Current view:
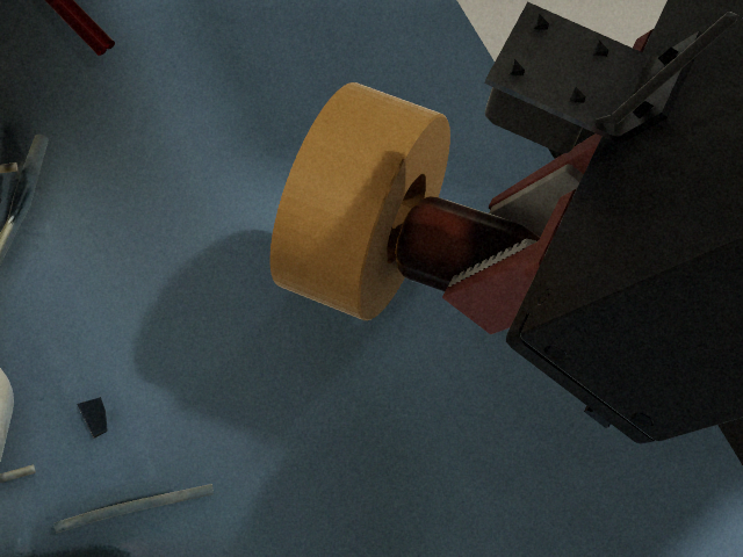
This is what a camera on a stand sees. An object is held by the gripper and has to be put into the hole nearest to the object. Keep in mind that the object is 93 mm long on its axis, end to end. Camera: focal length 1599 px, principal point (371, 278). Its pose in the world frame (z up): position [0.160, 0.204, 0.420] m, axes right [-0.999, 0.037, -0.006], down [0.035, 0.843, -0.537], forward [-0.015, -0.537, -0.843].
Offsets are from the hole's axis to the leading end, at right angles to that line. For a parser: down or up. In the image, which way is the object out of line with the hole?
down
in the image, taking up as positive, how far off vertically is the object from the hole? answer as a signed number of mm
-3.9 mm
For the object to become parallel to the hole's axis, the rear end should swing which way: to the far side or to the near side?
Far side
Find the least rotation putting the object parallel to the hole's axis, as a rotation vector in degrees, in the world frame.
[-2, -4, 0]
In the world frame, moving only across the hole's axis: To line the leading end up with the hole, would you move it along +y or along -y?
-y
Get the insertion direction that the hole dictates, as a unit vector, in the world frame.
[0.89, -0.46, 0.00]
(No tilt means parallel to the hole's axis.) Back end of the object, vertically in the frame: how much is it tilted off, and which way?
2°, up
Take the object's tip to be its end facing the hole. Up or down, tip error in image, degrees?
Down 2°
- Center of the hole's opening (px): (406, 218)
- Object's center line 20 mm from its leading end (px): (468, 253)
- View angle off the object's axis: 74°
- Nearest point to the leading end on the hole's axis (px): (409, 219)
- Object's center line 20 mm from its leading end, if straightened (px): (468, 256)
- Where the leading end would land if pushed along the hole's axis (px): (404, 232)
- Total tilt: 4°
